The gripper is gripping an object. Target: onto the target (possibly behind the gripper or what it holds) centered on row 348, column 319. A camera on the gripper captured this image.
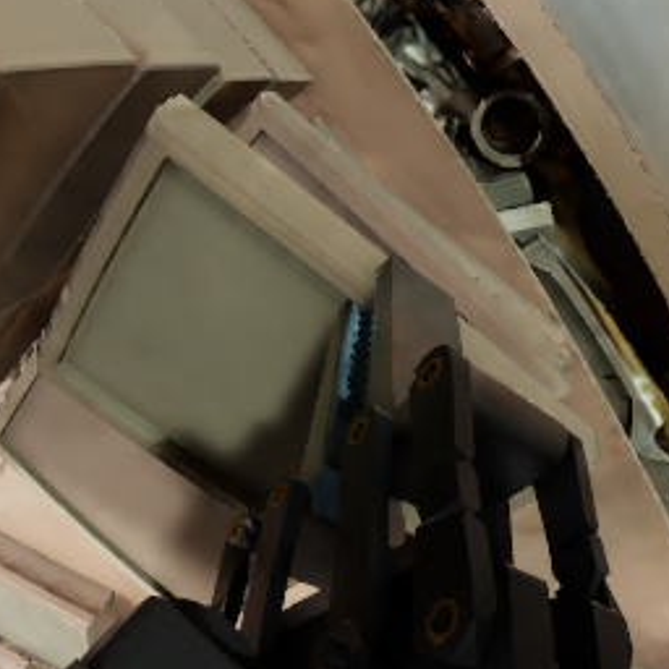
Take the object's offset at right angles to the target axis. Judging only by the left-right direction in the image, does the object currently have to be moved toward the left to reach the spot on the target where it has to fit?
Yes

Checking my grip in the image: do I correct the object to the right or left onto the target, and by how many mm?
Left, 4 mm

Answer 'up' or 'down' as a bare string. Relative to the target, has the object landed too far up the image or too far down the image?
up

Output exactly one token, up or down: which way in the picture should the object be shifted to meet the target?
down

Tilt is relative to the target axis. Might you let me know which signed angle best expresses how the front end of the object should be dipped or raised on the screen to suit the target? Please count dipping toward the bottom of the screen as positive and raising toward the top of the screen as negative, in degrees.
+12°

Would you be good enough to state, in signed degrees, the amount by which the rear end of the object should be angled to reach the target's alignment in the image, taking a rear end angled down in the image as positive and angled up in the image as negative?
-12°

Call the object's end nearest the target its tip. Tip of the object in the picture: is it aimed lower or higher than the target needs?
higher
